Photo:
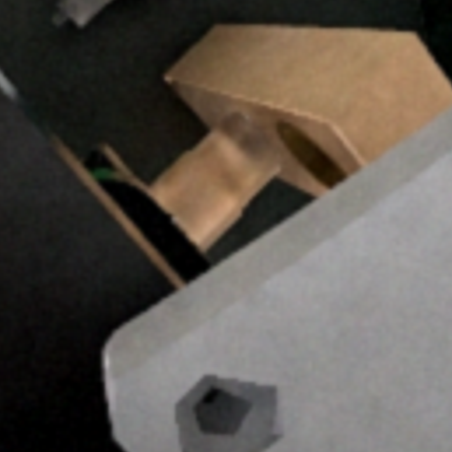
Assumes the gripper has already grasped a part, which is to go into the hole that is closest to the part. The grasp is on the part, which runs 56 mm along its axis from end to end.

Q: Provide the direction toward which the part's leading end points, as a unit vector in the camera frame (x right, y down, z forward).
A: [0.71, -0.70, -0.03]

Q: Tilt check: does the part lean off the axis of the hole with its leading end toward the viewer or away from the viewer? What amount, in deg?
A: 1 degree away

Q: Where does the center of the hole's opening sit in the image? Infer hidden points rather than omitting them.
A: (318, 165)

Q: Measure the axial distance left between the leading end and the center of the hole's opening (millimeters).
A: 4

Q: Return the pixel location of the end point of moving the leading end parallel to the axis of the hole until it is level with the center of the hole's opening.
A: (271, 124)

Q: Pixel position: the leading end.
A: (258, 137)

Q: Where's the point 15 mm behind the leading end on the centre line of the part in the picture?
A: (202, 192)

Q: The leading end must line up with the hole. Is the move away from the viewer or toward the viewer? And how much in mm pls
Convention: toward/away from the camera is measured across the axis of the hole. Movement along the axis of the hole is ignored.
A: Unclear from this view: probably between 15 mm toward and 1 mm toward. I'd look again from closer, or from another side.
